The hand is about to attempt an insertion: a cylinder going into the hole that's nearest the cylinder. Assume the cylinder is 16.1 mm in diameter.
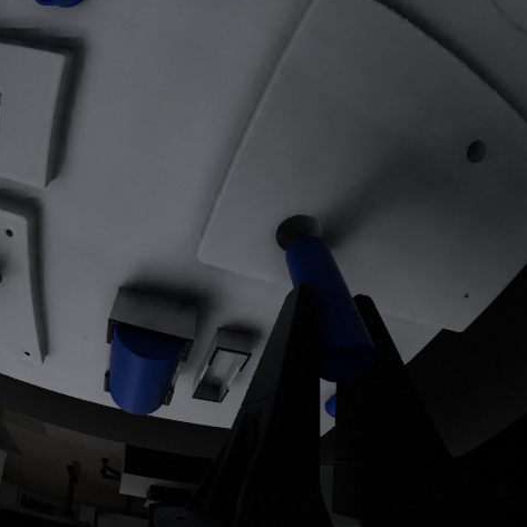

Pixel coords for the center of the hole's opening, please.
[299, 235]
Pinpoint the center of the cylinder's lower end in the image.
[307, 254]
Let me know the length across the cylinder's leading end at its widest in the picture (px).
45
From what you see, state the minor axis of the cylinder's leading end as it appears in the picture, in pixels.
35
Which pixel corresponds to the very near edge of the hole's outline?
[294, 215]
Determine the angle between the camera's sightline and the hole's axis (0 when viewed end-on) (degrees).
35
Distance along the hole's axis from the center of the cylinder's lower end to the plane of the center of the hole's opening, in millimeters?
4.8 mm
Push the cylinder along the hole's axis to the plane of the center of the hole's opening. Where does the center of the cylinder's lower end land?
[305, 246]
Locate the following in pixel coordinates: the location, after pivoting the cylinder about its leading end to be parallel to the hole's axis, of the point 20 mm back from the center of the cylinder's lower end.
[317, 292]
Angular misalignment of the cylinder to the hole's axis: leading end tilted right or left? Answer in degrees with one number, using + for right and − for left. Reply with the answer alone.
-4
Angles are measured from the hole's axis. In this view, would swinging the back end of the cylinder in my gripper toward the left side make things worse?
No
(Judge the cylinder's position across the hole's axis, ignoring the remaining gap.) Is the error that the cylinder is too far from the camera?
Yes
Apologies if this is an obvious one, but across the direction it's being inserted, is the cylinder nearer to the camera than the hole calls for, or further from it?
further
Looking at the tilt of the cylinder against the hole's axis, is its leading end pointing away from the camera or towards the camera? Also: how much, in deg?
1° away
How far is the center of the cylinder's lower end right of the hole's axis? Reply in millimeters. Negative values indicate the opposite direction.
1.1
